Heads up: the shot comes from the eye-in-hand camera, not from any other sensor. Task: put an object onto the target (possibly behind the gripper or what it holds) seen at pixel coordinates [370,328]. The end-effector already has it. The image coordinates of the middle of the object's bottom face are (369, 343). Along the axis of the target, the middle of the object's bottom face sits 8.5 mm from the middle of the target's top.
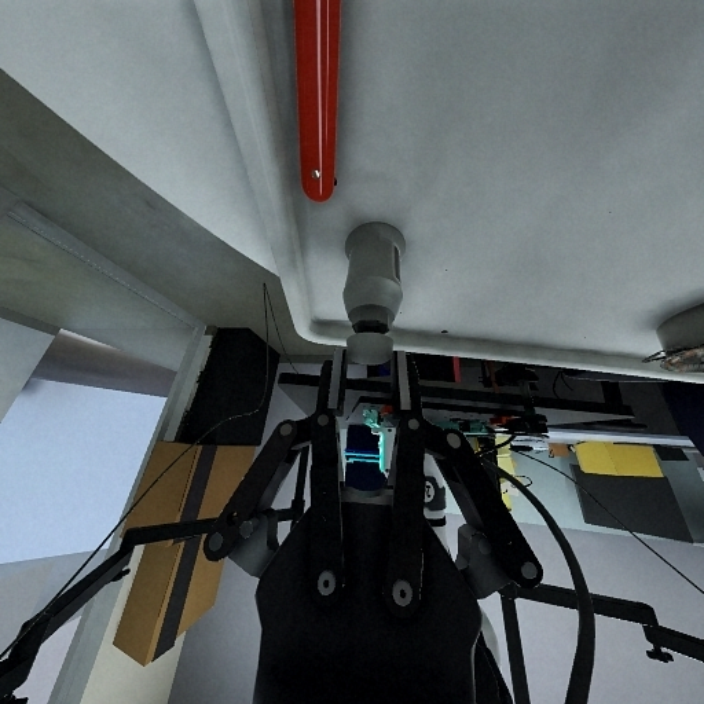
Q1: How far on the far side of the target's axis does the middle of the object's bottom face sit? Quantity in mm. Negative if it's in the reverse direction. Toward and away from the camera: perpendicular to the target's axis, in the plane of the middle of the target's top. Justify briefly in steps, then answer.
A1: Leading end at (369, 343), target at (370, 328)
Gap along the axis ≈ 8.5 mm
Pushed straight on, it lands at (370, 331)
Its miss has a component of 2.4 px away from the camera
Scale that way ≈ 0.75 px/mm
Offset = 2.4 / 0.75 = 3.2 mm
Final answer: +3.2
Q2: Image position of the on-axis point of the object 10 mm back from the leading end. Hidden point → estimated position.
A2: (369, 358)
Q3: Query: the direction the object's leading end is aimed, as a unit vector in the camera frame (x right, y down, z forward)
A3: [0.06, -0.92, 0.38]
